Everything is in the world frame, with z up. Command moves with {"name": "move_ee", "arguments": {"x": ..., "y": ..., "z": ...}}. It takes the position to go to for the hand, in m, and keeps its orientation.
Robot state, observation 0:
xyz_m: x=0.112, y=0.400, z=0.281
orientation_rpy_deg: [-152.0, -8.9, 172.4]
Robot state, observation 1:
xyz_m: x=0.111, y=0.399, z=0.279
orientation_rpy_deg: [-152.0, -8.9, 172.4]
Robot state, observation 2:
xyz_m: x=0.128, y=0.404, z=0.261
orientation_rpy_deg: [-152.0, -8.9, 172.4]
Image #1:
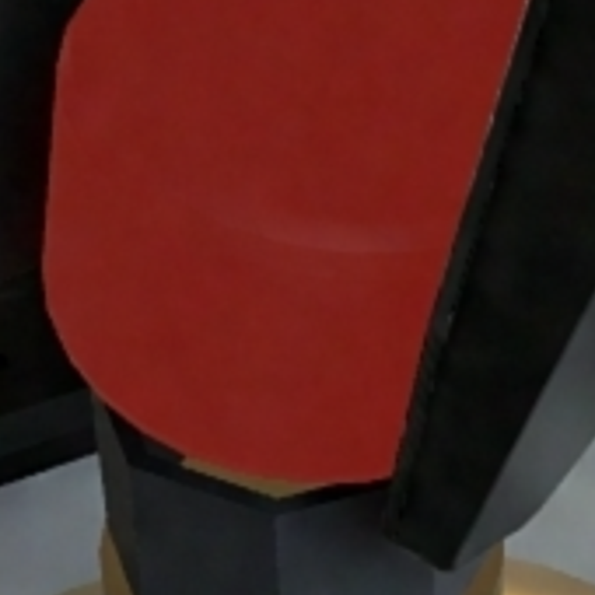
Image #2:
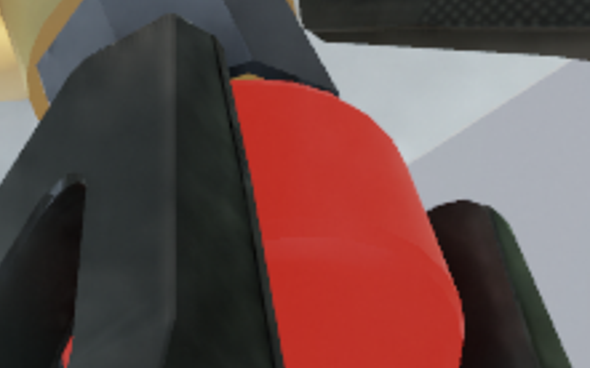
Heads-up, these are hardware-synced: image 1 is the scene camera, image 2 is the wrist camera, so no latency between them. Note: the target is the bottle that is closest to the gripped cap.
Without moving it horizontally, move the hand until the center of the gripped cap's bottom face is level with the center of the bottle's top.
{"name": "move_ee", "arguments": {"x": 0.128, "y": 0.404, "z": 0.256}}
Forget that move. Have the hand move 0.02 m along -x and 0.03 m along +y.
{"name": "move_ee", "arguments": {"x": 0.108, "y": 0.434, "z": 0.261}}
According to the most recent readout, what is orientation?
[-152.0, -8.9, 172.4]
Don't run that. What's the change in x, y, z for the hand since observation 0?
x=0.016, y=0.004, z=-0.020
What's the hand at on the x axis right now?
0.128
